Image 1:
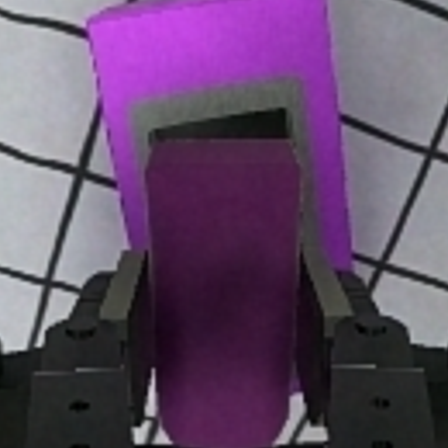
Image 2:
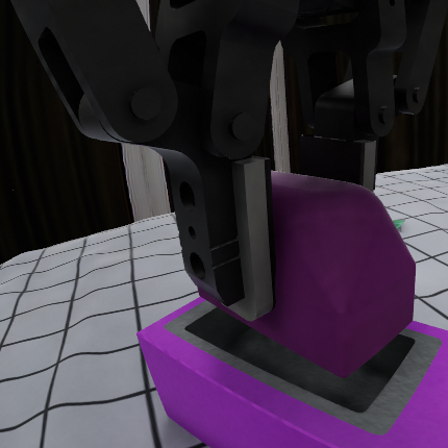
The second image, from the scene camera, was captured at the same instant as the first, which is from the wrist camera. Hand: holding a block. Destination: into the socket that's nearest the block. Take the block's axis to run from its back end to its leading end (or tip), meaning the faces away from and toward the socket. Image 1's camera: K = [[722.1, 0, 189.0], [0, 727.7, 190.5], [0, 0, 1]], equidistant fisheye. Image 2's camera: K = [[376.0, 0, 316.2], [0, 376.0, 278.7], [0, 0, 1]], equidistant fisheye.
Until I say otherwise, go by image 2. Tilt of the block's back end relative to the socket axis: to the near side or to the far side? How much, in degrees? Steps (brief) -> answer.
Leading end at (296, 308)
30 mm back along its center line: (287, 207)
If it were straight, that would be at (288, 208)
The difference has a component of 0.6 px to the far side
At about 1.05 px/mm, that's 0.6 / 1.05 = 0.6 mm
Its back end leans asin(0.6 / 30) = 1° that way, so its leading end points to the near side
Final answer: 1 deg to the far side
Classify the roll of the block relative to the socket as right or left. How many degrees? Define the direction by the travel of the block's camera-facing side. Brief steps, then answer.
Across its leading end, its midline runs from (254, 330) to (331, 288)
Matched to the socket, that would run from (260, 333) to (325, 286)
So it's rolled about 8° left
Final answer: 8 deg left
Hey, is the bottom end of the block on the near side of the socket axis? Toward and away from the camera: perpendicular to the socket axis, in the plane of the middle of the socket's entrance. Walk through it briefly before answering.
Image 2: leading end at (296, 308), socket at (293, 335)
Image 1: leading end at (221, 268), socket at (237, 248)
Let g be the gap along the axis, d the offset away from image 2's camera, and s the offset to the right in image 2
s ≈ 1.6 mm
In image 2 it looks 7.9 mm out along the axis: 0.82 g + 0.58 d - 0.01 s = 7.9
In image 1 it looks -4.1 mm across the axis (right is positive): -0.73 d - 0.68 s = -4.1
Solving: g = 6.7 mm, d = 4.1 mm
Final answer: No
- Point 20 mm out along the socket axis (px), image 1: (241, 286)
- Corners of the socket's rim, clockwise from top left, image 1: (146, 127), (290, 106), (317, 353), (191, 370)
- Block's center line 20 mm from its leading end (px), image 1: (222, 311)
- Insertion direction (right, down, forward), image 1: [0.02, -0.32, 0.95]
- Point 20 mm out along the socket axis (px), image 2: (287, 274)
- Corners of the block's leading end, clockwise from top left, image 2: (196, 296), (268, 264), (416, 320), (344, 381)
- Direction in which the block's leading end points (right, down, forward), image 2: [0.05, 0.90, 0.44]
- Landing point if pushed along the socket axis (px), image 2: (297, 327)
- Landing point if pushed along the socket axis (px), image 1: (221, 256)
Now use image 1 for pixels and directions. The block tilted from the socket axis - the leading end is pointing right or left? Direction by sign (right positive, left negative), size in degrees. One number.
1
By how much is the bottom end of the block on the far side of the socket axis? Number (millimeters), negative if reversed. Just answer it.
1.8
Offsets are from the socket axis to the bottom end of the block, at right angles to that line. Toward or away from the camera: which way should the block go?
Toward the camera
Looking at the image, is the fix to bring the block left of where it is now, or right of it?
The fix is to bring it right.
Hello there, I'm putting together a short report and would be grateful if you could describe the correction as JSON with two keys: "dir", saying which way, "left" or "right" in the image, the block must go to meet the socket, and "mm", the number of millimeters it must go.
{"dir": "right", "mm": 4.1}
